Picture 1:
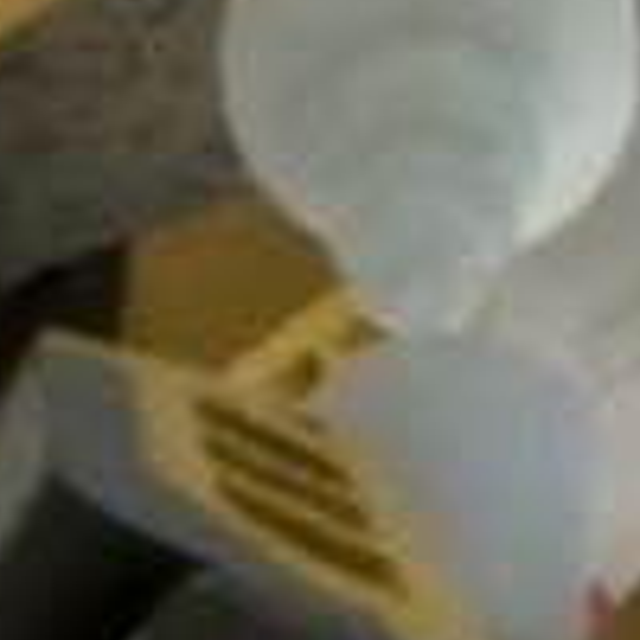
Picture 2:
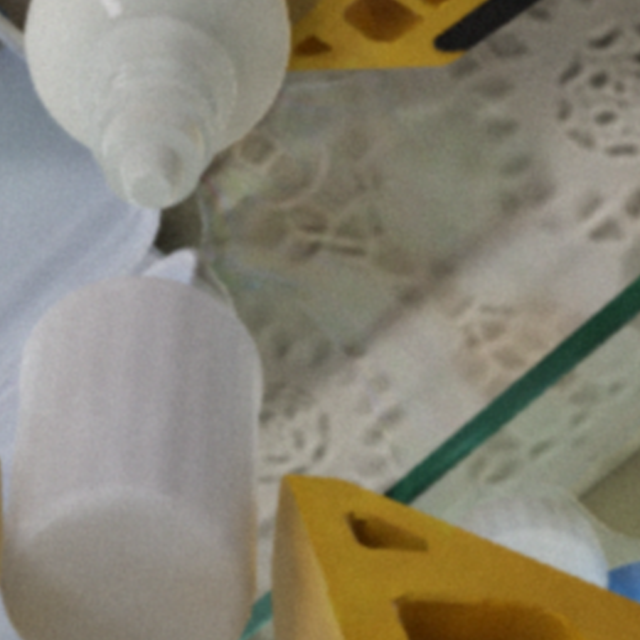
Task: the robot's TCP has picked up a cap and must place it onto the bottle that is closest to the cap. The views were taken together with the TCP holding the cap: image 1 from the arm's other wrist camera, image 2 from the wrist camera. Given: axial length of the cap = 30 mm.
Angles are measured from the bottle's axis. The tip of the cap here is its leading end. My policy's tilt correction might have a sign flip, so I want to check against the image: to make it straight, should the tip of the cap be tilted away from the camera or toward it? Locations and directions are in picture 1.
The tip should be tilted away from the camera.
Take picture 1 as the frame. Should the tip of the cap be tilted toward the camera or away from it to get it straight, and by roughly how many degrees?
Away from the camera, 4°
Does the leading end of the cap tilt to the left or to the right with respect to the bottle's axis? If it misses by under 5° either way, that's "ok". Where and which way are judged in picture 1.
ok
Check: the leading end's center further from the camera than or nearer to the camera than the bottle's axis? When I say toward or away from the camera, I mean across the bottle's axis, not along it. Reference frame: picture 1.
Nearer
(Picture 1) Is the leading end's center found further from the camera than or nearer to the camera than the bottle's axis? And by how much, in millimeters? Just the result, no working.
5.2 mm nearer
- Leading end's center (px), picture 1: (449,455)
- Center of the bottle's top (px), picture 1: (418,315)
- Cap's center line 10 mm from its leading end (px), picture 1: (443,536)
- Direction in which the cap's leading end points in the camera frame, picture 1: [0.06, -0.52, 0.85]
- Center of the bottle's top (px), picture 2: (151,190)
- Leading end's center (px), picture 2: (141,379)
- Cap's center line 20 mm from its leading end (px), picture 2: (131,510)
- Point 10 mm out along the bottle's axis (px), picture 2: (148,231)
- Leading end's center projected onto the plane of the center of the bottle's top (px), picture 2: (150,231)
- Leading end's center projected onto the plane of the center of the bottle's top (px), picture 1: (451,265)
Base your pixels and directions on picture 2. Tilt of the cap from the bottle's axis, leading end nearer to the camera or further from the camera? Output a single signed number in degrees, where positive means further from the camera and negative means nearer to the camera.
4
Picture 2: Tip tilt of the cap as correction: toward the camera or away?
As correction, the tip should be tilted 4° toward the camera.
